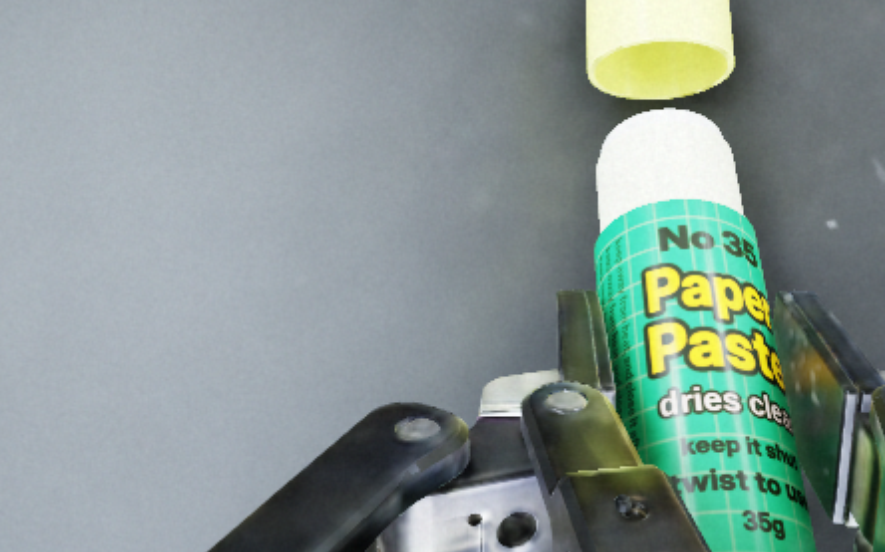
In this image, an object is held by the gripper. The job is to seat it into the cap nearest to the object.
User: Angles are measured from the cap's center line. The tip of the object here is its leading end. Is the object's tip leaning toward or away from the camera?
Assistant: It's leaning away from the camera.

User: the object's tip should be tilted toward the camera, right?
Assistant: yes

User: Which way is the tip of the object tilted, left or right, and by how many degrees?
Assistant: Left, 3 degrees

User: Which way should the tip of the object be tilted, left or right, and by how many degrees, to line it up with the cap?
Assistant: Right, 3 degrees

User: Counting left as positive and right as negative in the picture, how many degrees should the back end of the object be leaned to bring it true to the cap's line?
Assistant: 3°

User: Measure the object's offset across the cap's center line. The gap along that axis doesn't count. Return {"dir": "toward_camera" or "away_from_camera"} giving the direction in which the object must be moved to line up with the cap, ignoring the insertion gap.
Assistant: {"dir": "away_from_camera"}
